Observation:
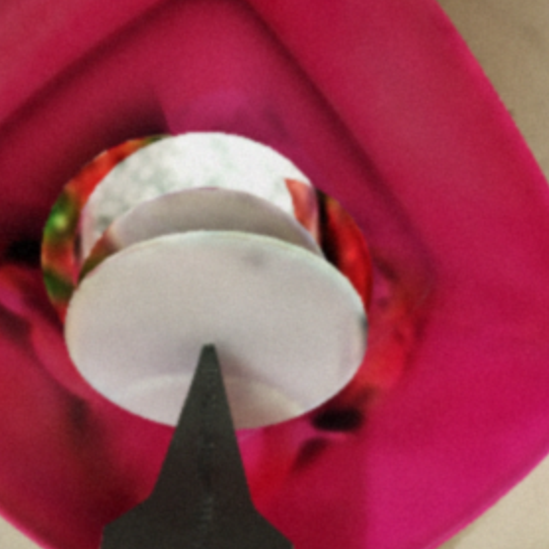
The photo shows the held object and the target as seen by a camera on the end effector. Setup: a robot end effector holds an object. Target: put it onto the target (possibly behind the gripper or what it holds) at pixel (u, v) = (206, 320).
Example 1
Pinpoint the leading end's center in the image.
(216, 346)

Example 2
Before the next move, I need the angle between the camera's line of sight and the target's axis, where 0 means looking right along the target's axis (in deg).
26°

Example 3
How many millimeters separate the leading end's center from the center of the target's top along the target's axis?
12 mm

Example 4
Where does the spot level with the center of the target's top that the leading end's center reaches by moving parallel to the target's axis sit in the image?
(209, 317)

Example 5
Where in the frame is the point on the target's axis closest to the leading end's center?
(213, 349)

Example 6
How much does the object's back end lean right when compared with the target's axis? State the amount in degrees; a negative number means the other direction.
-11

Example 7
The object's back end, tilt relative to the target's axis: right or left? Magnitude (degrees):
Left, 11°

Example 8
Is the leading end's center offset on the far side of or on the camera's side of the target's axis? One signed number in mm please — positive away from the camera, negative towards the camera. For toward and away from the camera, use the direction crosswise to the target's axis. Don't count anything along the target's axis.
-1

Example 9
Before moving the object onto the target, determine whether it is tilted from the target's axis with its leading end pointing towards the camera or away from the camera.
Towards

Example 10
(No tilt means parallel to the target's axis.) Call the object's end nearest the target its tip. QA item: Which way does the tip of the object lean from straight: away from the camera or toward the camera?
The tip leans 21° toward the camera.
